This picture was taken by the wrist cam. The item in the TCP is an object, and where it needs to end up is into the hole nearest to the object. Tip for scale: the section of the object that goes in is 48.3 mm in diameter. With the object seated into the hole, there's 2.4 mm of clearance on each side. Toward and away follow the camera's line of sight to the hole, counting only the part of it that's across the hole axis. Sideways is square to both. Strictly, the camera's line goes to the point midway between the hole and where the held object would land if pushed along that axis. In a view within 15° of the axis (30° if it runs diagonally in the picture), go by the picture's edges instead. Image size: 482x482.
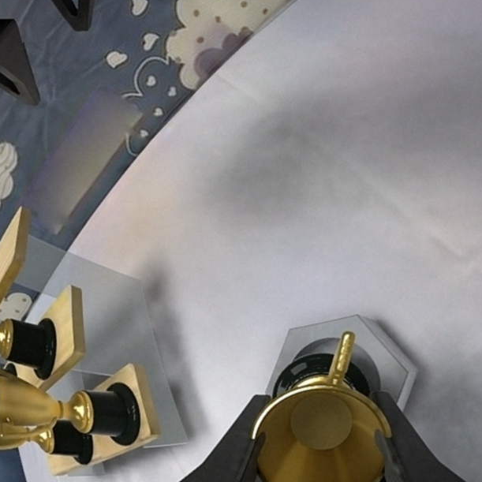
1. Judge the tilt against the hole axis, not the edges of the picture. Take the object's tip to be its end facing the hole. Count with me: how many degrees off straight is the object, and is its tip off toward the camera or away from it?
23.9 degrees, away from the camera.

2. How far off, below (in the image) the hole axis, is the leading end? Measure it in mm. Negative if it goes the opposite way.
6

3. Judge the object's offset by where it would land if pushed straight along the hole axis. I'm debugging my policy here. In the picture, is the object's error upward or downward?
Downward

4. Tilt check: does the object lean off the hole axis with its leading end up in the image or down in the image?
up

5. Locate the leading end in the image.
(321,399)

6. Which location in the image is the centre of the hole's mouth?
(330,386)

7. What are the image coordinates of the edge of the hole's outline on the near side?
(379,374)

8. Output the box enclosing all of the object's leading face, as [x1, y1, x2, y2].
[271, 352, 371, 444]

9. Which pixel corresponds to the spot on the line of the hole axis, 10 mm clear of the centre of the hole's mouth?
(322,387)

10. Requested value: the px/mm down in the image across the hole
1.8

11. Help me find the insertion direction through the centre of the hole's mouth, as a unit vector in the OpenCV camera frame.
[0.45, 0.45, 0.77]

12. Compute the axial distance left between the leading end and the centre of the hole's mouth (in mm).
11 mm

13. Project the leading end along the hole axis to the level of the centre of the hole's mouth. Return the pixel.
(330,397)

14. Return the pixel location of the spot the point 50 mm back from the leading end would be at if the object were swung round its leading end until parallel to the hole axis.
(263,410)

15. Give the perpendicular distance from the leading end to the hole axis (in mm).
6 mm
